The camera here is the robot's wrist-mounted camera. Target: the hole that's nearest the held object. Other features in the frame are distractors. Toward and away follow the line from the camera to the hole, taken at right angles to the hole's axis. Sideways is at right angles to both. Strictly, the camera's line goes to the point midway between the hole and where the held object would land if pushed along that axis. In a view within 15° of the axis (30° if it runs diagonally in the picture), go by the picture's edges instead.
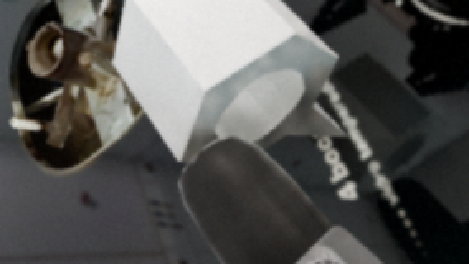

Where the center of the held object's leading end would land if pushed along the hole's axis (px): [198, 143]
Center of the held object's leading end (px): [205, 154]

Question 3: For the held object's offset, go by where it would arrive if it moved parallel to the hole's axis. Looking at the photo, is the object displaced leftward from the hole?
Yes
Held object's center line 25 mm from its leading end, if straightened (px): [260, 231]
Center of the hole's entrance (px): [261, 109]
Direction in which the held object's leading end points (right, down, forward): [-0.59, -0.71, 0.38]
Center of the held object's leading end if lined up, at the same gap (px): [269, 118]

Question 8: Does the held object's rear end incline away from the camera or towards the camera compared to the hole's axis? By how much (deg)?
Away, 11 deg
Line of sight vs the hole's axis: 62 deg

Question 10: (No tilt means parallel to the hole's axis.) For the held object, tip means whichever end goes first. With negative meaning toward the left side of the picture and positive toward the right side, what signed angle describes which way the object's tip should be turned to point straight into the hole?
+2°

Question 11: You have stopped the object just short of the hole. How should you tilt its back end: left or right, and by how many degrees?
Left, 2°
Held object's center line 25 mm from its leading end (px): [266, 232]
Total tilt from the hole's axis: 11 deg
